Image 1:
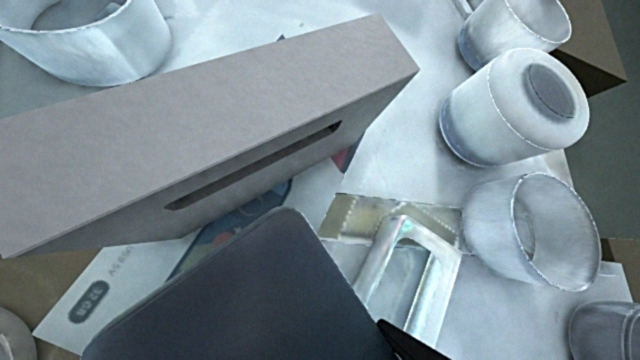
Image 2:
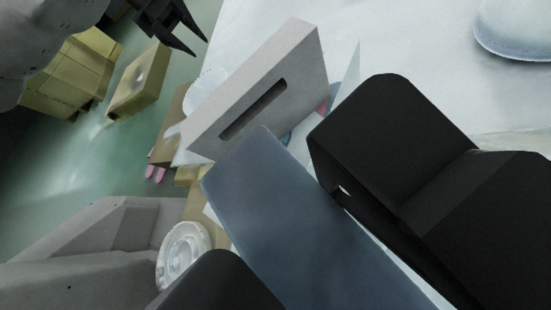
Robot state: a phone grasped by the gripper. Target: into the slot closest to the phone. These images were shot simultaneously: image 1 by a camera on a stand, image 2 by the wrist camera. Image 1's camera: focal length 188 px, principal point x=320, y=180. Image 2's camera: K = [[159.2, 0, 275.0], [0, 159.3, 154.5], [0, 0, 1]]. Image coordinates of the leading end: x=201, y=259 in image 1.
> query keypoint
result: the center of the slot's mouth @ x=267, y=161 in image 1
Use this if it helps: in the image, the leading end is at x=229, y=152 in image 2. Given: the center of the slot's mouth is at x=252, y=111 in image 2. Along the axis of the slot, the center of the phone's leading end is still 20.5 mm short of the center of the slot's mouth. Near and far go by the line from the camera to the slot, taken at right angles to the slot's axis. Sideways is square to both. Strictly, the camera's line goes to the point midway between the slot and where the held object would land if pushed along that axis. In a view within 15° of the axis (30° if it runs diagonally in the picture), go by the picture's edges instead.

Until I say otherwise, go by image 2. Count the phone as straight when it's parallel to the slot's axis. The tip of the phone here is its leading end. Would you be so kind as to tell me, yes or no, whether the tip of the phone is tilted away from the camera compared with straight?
No
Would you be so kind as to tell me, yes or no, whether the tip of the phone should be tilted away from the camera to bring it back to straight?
Yes
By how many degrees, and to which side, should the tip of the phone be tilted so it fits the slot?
7° to the right
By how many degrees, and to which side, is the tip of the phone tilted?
7° to the left
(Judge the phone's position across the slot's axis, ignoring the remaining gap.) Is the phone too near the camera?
No
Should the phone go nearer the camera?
Yes
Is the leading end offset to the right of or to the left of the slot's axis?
Left
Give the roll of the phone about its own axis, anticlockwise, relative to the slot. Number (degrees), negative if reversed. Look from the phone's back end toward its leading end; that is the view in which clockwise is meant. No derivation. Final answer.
-1
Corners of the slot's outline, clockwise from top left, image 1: x=159, y=208, x=343, y=118, x=335, y=131, x=178, y=211
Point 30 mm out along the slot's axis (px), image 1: x=305, y=225
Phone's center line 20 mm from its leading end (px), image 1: x=237, y=305
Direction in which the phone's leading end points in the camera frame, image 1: [-0.53, -0.84, -0.13]
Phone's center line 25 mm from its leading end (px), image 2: x=246, y=175
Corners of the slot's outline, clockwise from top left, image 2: x=217, y=136, x=283, y=76, x=288, y=86, x=226, y=142
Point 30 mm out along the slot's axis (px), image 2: x=268, y=132
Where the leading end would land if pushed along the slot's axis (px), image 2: x=221, y=136
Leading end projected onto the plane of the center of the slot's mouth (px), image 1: x=172, y=205
